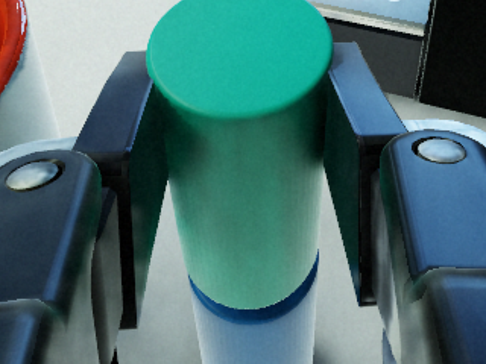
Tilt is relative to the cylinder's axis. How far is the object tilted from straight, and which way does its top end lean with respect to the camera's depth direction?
2 degrees, top end toward the camera
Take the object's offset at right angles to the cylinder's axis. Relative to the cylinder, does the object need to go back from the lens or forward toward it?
Back from the lens, 1 mm.
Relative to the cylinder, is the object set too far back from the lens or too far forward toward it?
Too far forward toward the lens, 1 mm.
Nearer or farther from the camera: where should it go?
farther
